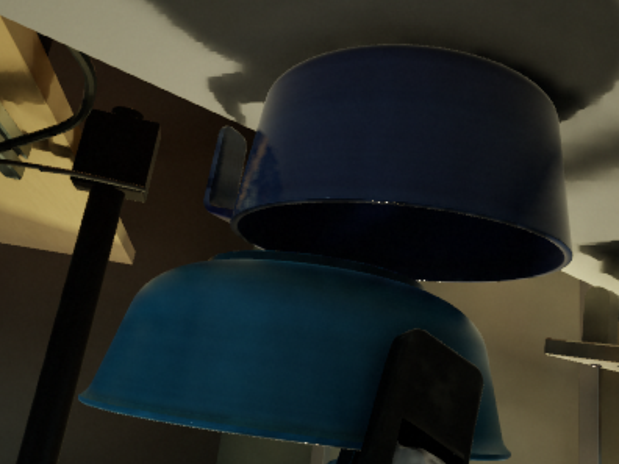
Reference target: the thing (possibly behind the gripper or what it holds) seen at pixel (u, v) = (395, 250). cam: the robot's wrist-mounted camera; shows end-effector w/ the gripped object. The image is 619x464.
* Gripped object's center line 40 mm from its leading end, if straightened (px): (298, 415)
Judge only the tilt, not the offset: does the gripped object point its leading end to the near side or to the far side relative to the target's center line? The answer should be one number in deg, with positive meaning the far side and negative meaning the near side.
+2
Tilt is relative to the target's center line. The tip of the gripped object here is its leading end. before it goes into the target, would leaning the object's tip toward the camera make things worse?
no
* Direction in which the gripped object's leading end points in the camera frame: [0.13, -0.94, 0.32]
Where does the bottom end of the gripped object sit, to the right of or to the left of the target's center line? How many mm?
Left, 23.6 mm
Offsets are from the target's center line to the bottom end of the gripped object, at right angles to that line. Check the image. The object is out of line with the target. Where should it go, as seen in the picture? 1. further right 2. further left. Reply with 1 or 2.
1
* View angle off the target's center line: 78°
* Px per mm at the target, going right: 3.1
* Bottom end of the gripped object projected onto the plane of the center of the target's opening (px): (322, 236)
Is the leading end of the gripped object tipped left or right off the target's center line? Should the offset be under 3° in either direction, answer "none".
none
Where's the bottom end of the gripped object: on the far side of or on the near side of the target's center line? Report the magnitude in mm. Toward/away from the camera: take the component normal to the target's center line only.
Hard to tell from this view: somewhere between 11.0 mm to the near side and 1.0 mm to the near side. I'd look again from closer, or from another side.
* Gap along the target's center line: 13.5 mm
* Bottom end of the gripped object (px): (317, 279)
